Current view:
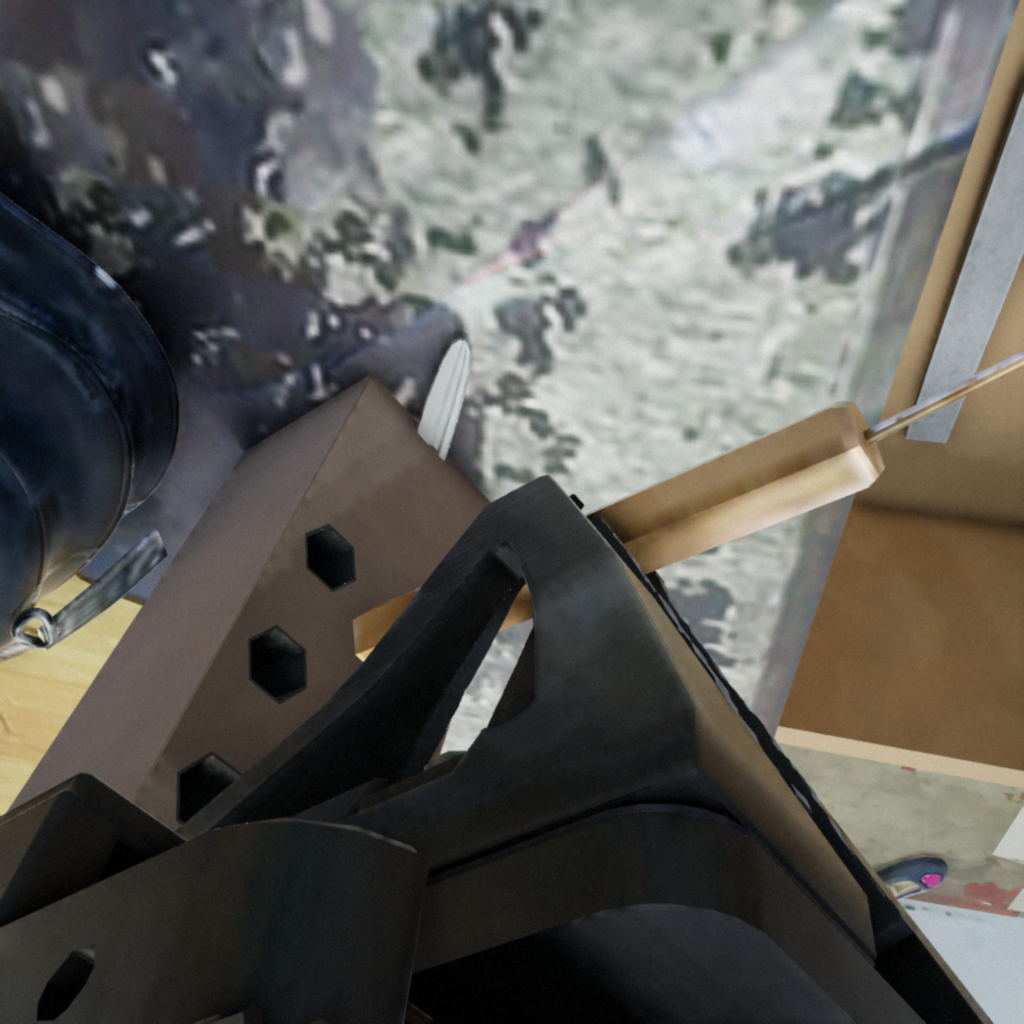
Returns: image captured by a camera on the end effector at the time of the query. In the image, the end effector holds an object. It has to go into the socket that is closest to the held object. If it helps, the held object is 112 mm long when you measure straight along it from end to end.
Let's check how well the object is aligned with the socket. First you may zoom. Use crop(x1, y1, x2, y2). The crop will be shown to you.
crop(230, 570, 440, 780)
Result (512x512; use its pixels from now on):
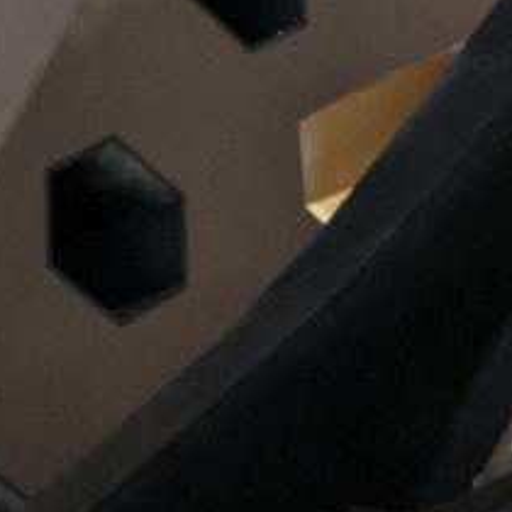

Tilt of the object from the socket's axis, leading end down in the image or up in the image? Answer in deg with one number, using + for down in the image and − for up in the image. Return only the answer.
1

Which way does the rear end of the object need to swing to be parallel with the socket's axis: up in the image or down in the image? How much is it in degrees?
1° down

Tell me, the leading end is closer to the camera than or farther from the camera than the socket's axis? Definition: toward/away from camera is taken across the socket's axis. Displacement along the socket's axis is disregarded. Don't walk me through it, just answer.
Farther

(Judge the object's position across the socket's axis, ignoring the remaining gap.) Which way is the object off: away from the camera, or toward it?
away

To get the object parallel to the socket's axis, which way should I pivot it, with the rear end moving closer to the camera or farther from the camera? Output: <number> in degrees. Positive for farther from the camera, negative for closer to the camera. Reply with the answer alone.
-2

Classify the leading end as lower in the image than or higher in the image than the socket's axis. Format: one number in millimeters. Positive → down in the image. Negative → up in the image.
2.6

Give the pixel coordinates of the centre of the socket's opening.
(117, 229)

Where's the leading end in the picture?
(348, 180)

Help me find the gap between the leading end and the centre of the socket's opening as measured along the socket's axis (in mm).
17.7

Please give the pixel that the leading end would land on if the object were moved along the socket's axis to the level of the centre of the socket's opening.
(164, 252)
